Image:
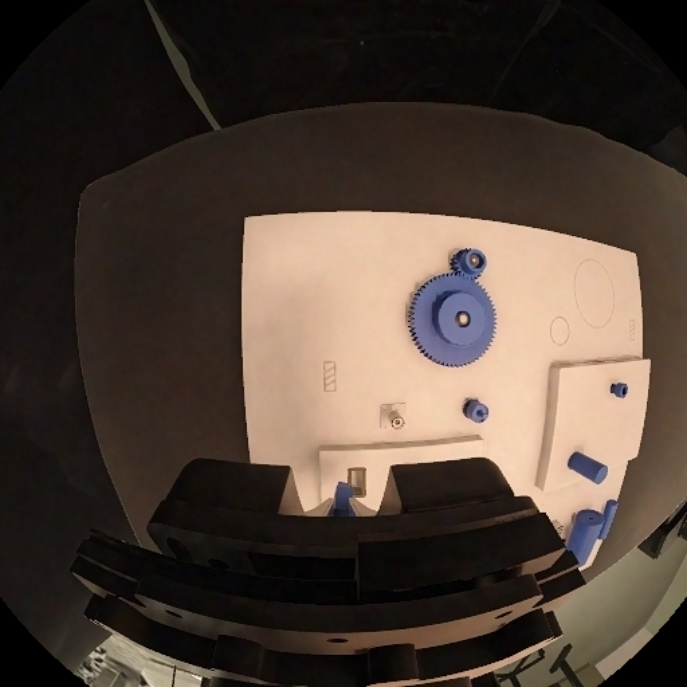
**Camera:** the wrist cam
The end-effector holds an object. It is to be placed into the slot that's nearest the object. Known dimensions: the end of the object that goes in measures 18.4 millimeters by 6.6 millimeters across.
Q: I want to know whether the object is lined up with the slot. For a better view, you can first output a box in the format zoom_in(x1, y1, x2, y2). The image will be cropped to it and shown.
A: zoom_in(290, 400, 430, 540)
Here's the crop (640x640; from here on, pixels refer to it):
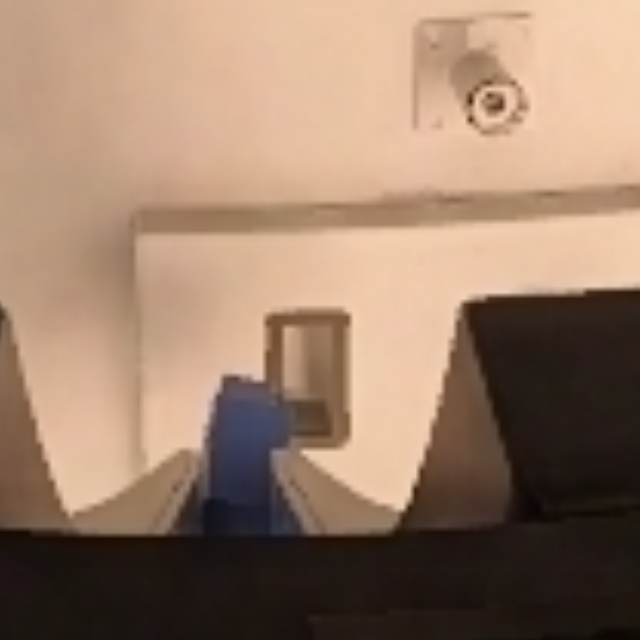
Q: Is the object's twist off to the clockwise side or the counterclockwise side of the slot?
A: clockwise
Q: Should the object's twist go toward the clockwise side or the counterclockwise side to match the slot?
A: counterclockwise
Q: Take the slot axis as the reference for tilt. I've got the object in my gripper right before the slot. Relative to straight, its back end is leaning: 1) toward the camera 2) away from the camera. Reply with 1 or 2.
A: 1
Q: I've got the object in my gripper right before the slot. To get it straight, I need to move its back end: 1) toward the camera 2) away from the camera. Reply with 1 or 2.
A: 2
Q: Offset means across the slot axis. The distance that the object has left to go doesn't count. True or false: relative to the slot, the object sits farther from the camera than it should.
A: False
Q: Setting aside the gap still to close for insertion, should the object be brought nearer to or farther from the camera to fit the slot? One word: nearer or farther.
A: farther
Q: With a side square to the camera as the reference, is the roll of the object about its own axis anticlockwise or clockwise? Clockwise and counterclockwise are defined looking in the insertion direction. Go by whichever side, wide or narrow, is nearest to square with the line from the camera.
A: clockwise
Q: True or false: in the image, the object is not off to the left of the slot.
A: False
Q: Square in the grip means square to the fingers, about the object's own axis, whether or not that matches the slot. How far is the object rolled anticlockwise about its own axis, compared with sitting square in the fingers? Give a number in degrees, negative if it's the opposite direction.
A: -13
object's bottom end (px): [232, 438]
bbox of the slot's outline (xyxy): [281, 323, 333, 436]
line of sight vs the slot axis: 29 degrees
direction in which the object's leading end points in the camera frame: [-0.02, 0.04, 1.00]
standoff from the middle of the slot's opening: 26.3 mm
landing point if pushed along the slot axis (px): [231, 348]
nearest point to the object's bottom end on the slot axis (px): [319, 473]
